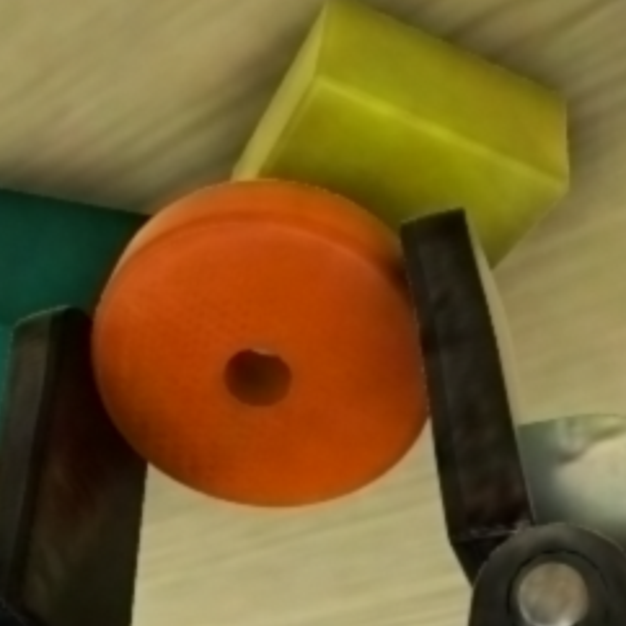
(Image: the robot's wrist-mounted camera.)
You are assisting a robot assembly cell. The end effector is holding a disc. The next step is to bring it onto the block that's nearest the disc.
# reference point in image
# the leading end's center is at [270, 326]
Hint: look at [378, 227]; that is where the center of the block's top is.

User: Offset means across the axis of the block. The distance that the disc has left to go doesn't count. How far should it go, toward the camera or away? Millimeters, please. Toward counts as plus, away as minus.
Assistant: +5.7 mm
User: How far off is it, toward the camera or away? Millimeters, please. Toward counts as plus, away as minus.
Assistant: -5.7 mm
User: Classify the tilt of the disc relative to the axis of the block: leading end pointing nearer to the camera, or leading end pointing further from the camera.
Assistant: further
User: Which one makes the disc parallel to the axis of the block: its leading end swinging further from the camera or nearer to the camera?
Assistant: nearer
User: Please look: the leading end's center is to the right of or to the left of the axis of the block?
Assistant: left
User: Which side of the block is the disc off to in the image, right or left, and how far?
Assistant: Left, 10.5 mm
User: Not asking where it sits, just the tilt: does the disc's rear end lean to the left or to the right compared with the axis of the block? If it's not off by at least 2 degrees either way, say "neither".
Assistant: neither
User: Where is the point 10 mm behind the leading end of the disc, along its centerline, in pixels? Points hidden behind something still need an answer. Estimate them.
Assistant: [259, 375]
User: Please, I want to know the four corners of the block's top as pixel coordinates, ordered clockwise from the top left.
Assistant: [315, 76], [575, 190], [428, 346], [208, 259]
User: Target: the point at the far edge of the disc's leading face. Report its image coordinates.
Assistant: [254, 454]
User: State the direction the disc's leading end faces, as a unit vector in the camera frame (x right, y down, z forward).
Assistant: [0.14, -0.50, 0.86]
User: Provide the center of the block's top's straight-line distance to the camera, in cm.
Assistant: 12.5 cm
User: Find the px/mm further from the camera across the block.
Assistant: 6.2
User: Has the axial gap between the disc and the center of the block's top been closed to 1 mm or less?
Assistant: no
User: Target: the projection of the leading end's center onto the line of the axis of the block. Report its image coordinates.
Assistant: [369, 307]
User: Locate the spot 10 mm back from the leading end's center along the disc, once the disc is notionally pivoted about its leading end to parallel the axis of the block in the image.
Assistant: [257, 397]
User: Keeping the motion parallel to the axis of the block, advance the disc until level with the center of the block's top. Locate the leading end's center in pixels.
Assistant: [285, 247]
